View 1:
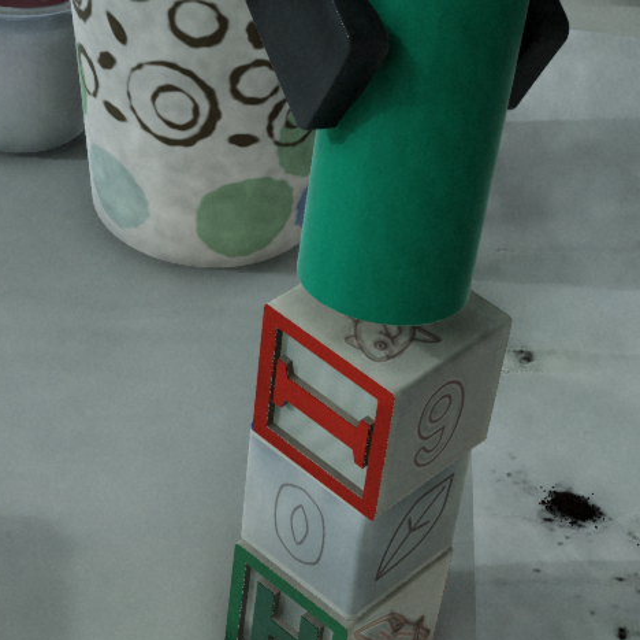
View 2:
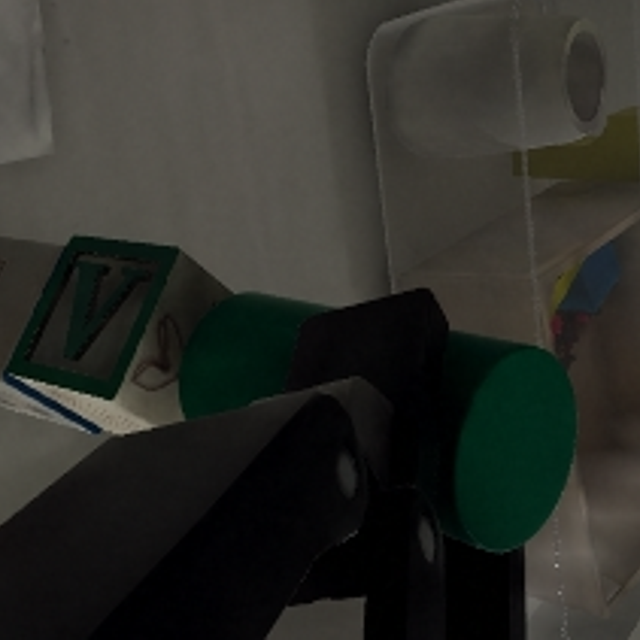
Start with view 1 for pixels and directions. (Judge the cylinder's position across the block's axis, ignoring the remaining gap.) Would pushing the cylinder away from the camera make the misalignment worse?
No

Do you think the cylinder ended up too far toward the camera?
Yes

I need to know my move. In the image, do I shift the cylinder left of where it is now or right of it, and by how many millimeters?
Right of it, 2 mm

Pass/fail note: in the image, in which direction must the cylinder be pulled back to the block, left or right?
Right

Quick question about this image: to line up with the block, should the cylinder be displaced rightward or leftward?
It should be displaced rightward.

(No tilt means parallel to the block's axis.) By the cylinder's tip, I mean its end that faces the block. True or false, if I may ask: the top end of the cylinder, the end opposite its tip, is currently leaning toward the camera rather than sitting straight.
False
